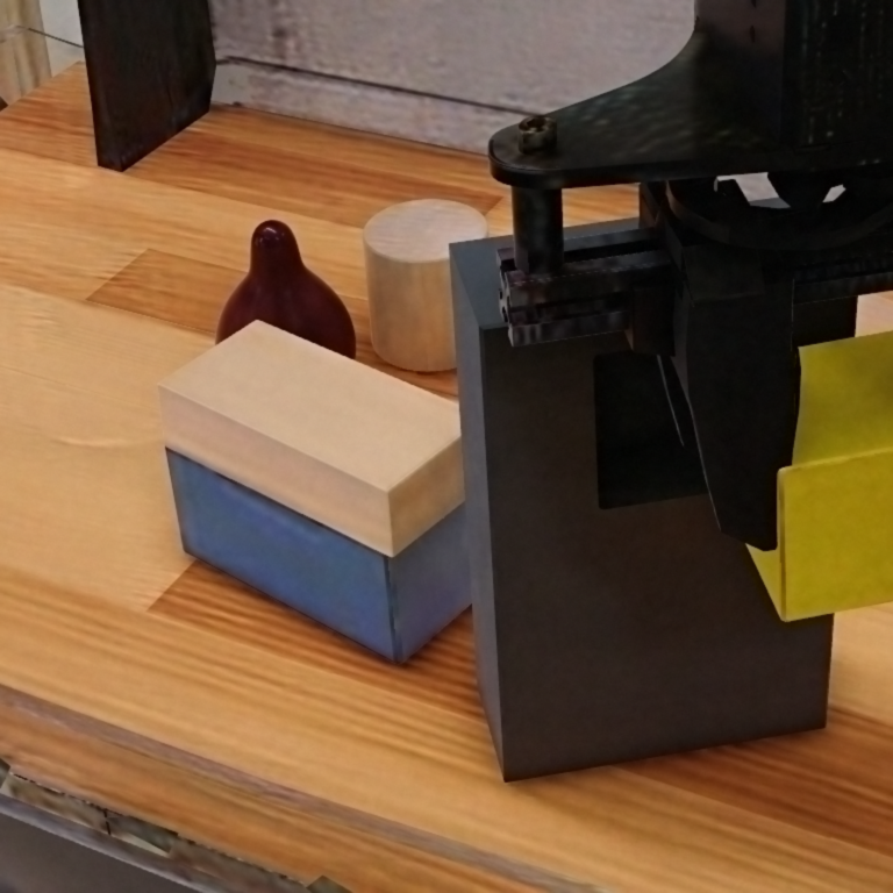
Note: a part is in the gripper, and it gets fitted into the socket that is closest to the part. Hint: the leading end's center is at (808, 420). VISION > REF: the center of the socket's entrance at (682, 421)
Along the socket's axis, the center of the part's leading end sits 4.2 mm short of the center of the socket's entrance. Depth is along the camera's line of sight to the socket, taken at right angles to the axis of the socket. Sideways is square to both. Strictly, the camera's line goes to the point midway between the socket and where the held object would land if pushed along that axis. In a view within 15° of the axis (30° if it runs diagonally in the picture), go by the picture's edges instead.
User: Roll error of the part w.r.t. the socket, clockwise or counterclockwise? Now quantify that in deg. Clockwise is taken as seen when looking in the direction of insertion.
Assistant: 2° counterclockwise
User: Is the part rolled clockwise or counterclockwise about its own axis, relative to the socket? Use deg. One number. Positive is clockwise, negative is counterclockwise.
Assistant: -2
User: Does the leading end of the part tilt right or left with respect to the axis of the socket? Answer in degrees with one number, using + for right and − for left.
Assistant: 1
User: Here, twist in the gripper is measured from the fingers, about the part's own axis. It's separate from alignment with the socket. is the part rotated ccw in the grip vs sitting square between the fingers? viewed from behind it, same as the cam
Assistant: yes
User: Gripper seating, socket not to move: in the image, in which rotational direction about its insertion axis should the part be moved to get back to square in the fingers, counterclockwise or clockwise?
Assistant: Clockwise
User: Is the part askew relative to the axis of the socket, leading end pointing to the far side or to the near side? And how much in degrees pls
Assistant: 0°
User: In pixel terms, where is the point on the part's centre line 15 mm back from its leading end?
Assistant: (839, 476)
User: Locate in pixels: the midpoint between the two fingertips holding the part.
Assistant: (840, 488)
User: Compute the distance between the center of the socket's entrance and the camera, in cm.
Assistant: 32.0 cm
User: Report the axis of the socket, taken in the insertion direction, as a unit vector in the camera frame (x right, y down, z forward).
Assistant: [-0.18, -0.57, 0.80]
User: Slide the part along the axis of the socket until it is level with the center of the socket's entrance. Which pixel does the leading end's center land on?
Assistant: (800, 405)
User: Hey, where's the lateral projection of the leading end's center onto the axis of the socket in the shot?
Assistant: (689, 437)
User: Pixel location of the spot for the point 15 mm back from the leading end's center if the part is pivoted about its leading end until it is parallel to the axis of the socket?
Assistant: (840, 475)
